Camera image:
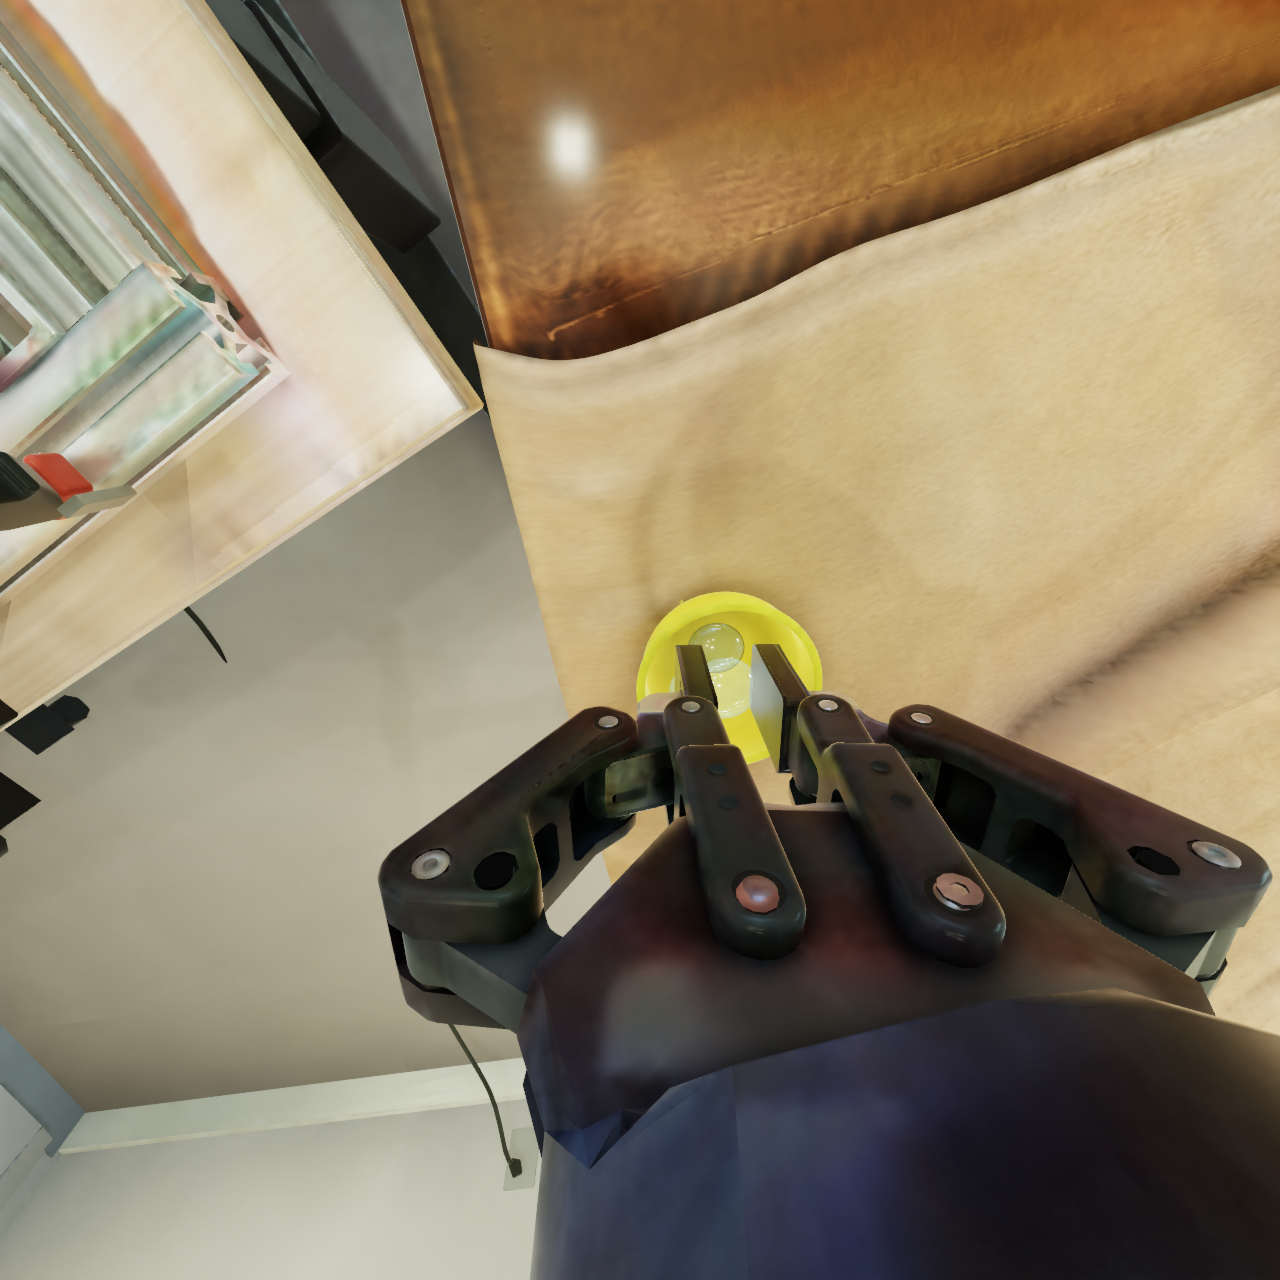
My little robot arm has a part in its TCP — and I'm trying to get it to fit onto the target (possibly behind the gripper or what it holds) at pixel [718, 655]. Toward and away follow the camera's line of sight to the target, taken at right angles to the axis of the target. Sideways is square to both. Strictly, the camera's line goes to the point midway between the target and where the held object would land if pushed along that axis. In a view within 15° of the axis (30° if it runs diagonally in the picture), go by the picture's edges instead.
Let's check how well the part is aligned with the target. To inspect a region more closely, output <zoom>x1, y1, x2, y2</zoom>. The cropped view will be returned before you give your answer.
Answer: <zoom>650, 620, 790, 760</zoom>
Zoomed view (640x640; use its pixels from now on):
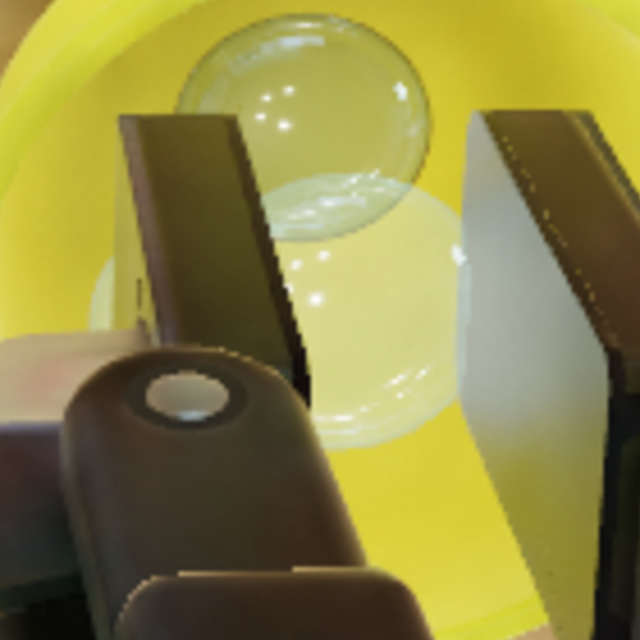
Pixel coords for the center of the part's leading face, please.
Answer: x=334, y=295
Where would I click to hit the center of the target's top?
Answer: x=313, y=162
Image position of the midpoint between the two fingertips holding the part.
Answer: x=345, y=246
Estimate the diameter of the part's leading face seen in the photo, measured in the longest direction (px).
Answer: 296 px
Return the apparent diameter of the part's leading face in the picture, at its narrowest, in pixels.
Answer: 253 px
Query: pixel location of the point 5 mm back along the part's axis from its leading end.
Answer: x=346, y=330
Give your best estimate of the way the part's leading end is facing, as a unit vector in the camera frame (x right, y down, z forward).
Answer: [-0.03, -0.40, 0.92]
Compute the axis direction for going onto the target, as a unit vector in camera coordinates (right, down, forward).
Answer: [-0.03, -0.40, 0.92]
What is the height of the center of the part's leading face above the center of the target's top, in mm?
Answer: 25.6 mm
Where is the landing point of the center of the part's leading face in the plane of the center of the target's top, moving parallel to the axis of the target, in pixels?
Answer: x=280, y=139
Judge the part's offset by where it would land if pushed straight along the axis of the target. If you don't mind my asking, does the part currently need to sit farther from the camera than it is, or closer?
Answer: farther
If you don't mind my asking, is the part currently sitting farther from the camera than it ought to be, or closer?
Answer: closer
